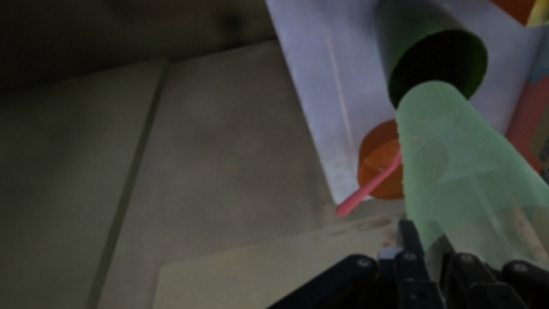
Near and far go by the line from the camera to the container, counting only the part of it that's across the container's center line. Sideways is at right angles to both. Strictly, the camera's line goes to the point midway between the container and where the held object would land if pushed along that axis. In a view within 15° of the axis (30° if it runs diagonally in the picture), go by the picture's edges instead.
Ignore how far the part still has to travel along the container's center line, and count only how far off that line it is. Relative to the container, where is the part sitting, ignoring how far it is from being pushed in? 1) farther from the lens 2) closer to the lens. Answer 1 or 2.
1

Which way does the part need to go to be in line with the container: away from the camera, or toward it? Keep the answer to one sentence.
It needs to go toward the camera.

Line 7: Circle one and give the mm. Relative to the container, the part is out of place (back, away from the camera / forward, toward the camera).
Back, away from the camera, 17.7 mm

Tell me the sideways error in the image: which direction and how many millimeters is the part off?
Left, 16.9 mm

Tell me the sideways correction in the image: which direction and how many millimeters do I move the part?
Right, 16.9 mm

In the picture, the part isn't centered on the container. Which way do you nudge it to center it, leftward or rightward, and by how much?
Rightward, 16.9 mm

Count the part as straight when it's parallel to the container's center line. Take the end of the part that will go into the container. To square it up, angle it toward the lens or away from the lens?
Toward the lens

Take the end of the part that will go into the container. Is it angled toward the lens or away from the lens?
Away from the lens

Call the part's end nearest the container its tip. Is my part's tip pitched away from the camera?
Yes.
